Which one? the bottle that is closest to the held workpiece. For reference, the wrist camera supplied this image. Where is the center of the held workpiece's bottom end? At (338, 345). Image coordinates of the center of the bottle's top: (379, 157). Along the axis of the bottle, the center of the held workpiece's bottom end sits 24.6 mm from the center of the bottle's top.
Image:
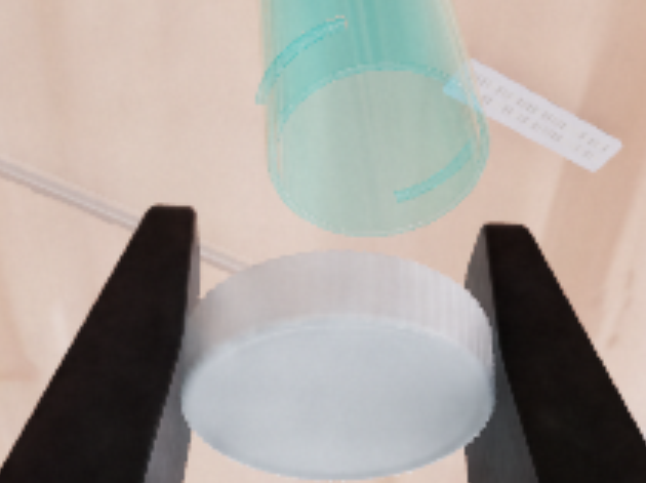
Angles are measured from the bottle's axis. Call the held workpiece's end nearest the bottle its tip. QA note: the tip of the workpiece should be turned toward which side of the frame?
Left

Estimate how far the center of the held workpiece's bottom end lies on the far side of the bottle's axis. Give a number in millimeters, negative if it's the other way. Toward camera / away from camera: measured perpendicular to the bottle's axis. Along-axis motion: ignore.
-1.0

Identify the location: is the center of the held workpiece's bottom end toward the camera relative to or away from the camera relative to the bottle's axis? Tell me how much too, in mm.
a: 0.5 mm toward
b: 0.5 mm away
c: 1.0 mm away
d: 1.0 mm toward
d
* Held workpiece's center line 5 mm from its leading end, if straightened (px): (343, 390)
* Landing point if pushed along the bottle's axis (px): (317, 157)
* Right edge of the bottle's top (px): (491, 142)
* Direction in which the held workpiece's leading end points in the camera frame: [-0.03, -0.83, 0.56]
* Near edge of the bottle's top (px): (369, 63)
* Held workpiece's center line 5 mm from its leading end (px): (338, 394)
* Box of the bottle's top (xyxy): [266, 62, 491, 238]

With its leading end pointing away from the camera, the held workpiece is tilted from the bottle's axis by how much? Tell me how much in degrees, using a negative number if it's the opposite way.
-5

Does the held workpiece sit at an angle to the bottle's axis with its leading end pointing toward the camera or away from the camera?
Toward
